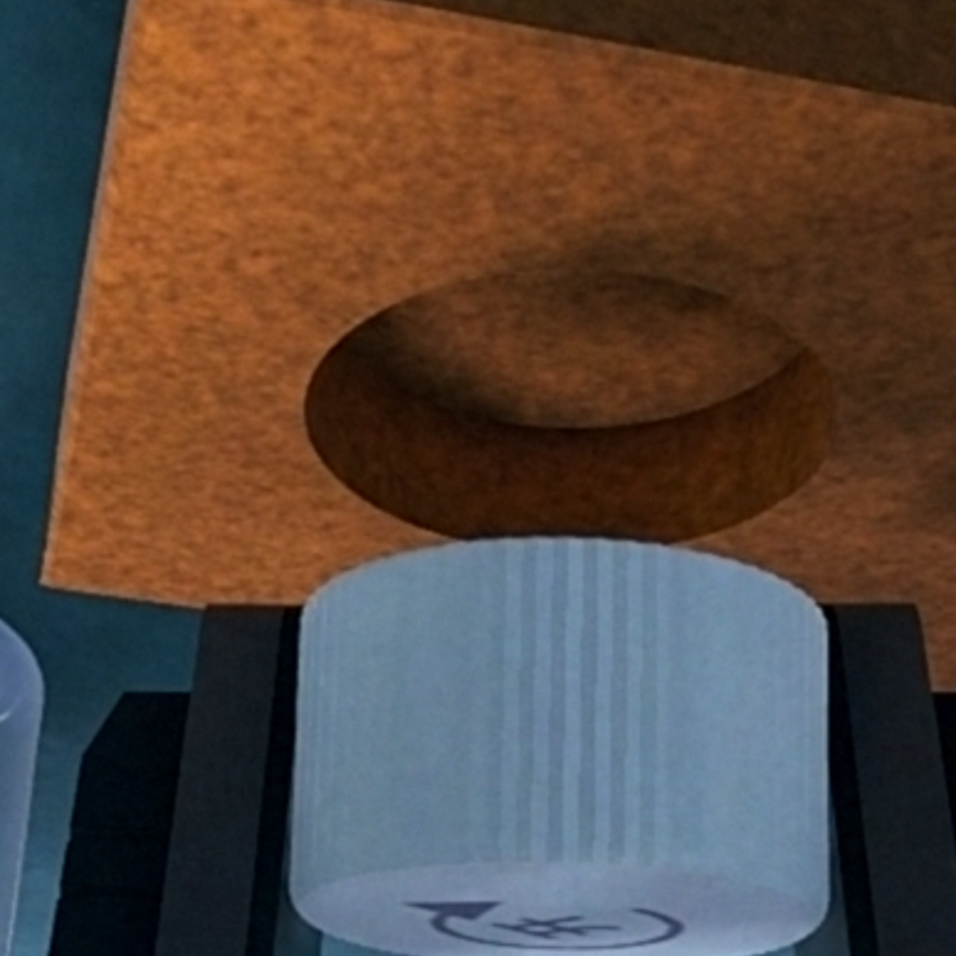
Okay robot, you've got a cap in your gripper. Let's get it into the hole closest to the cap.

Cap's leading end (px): [562, 626]
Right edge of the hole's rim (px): [839, 429]
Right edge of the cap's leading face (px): [825, 630]
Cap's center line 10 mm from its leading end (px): [559, 785]
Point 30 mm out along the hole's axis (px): [563, 837]
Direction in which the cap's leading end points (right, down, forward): [0.04, -0.95, 0.30]
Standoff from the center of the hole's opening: 19.7 mm
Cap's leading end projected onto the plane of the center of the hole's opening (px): [567, 354]
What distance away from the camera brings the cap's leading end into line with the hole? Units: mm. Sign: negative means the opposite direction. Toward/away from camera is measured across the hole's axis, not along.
8.8
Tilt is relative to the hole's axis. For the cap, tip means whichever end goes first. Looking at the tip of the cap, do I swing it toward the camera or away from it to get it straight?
Away
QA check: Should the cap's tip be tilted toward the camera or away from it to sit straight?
The tip should be tilted 8° away from the camera.
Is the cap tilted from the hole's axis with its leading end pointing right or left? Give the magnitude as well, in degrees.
0°
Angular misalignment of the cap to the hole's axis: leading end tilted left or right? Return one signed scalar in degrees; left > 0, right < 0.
0
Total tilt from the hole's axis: 8°
